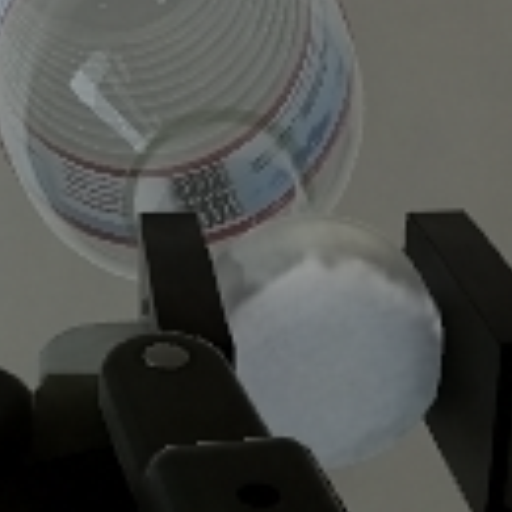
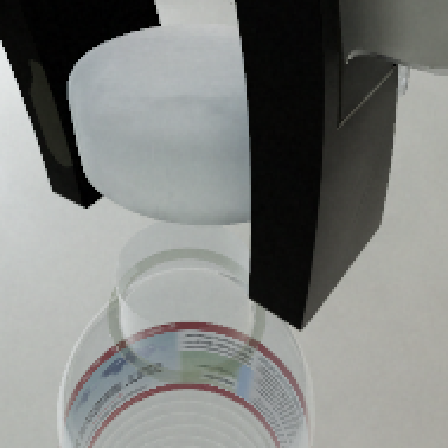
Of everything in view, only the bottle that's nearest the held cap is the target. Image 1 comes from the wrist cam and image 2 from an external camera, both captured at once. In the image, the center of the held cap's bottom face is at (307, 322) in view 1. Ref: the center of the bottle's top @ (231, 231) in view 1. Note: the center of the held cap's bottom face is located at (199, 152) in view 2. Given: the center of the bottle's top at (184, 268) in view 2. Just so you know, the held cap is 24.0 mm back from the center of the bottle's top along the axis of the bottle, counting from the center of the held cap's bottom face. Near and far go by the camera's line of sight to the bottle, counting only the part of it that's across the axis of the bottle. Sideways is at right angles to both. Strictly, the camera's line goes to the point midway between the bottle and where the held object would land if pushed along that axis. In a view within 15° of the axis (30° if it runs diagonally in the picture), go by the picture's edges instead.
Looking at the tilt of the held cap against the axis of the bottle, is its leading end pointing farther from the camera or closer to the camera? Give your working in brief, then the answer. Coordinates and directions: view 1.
If it were straight, the held cap would be seen about 33° from end-on
It's seen about 27° from end-on
Its tail end leans 33 - 27 = 6° closer to the camera, so its leading end points farther from the camera
So: Farther
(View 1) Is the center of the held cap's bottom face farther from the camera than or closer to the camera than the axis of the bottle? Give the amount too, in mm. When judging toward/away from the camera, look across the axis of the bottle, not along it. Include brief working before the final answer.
View 1: leading end at (307, 322), bottle at (231, 231)
View 2: leading end at (199, 152), bottle at (184, 268)
Let g be the gap along the axis, d the offset away from view 1's camera, and s the offset to the right in view 1
s ≈ 4.4 mm
In view 1 it looks 13.4 mm out along the axis: 0.48 g + 0.88 d - 0.02 s = 13.4
In view 2 it looks 13.2 mm out along the axis: 0.66 g - 0.71 d - 0.24 s = 13.2
Solving: g = 24.0 mm, d = 2.2 mm
So: 2.2 mm farther
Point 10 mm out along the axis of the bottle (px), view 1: (244, 266)
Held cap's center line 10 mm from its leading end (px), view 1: (323, 360)
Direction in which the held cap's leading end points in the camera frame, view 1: [-0.01, -0.30, 0.95]
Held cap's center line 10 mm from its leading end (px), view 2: (191, 72)
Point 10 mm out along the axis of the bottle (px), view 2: (180, 220)
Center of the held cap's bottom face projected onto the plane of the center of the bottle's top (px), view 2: (207, 285)
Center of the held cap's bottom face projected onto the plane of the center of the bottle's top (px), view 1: (266, 233)
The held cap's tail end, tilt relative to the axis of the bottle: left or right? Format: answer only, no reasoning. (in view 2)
Right
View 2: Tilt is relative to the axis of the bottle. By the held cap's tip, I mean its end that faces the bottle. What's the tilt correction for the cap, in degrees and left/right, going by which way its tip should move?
2° right
